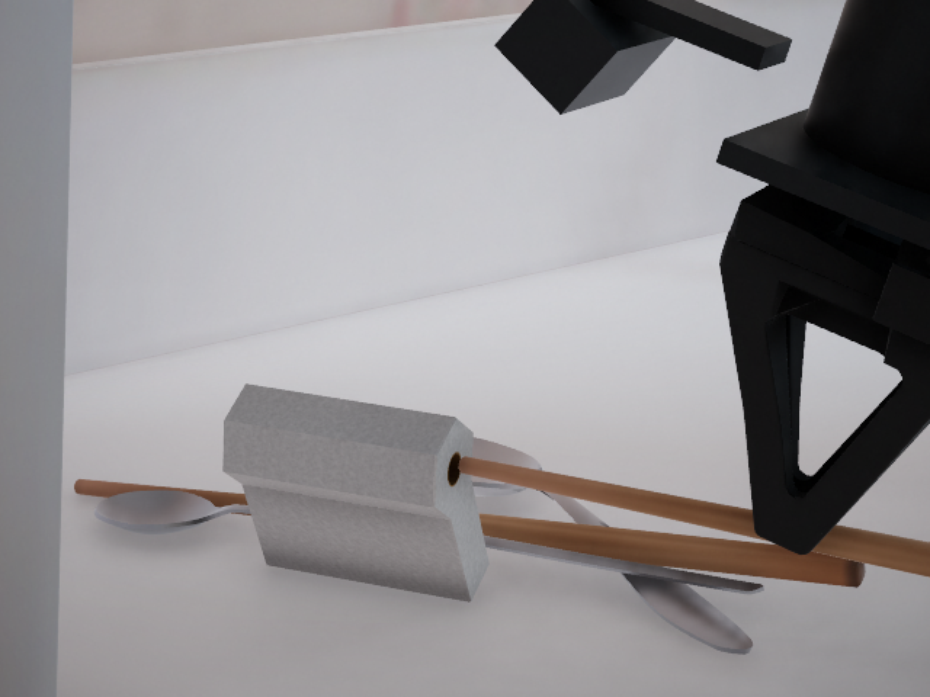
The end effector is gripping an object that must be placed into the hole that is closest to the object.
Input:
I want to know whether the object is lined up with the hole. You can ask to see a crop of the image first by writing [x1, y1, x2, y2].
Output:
[410, 400, 560, 550]
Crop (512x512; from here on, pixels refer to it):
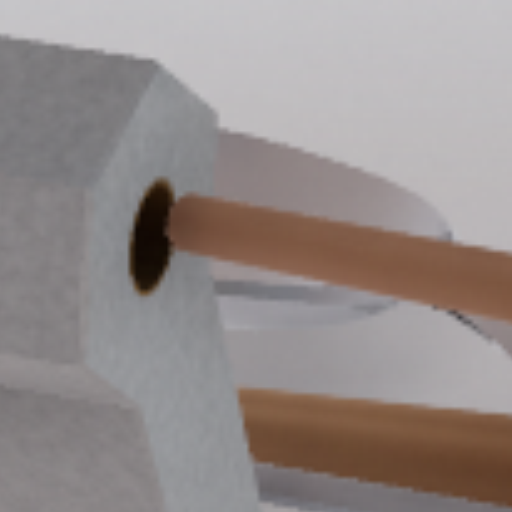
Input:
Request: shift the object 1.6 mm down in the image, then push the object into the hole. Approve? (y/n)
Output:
No. Tilt the object's back end 2° up in the image, pivoting on its leading end. Then make that move, and push it straight in.
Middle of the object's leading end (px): (175, 220)
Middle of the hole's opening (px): (152, 237)
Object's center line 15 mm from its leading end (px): (356, 256)
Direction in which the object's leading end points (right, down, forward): [-0.91, -0.17, 0.37]
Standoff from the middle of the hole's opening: 1.7 mm
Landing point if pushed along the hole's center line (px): (155, 216)
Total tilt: 2°
